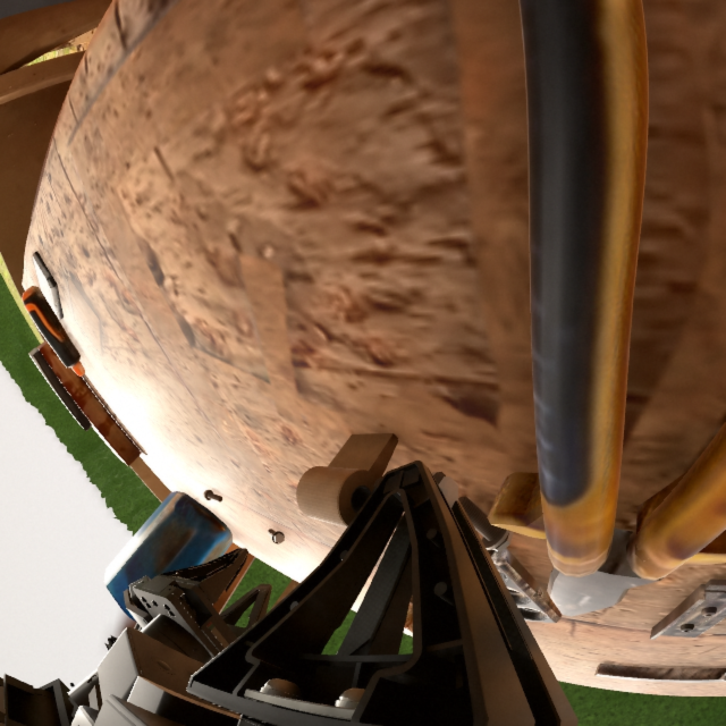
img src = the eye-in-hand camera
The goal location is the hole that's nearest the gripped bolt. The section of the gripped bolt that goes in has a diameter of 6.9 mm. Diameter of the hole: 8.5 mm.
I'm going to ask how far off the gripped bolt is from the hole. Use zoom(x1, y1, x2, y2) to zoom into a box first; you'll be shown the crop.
zoom(290, 420, 460, 590)
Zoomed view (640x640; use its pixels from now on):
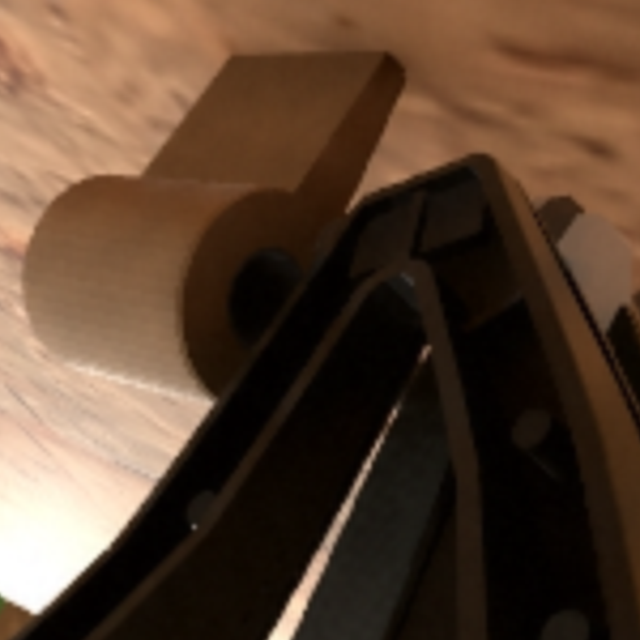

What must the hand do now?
Swing the gripped bolt's tail end 5.2° towards the camera, pivoting on its leading end. Shift the gripped bolt 5 mm down in the image and 7 mm towards the camera. Then guide it straight in.
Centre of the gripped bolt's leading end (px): (333, 255)
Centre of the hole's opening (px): (268, 301)
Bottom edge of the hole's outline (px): (261, 351)
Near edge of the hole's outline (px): (230, 296)
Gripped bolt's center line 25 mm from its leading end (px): (592, 282)
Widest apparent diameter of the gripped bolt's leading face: 77 px
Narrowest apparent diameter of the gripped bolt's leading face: 48 px
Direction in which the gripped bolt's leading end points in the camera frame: [-0.76, 0.11, 0.64]
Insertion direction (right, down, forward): [-0.70, 0.16, 0.70]

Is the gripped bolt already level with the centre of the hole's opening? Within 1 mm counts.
Yes
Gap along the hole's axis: 0 mm
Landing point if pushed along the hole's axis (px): (331, 255)
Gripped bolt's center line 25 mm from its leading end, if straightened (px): (578, 276)
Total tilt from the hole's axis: 5.3°
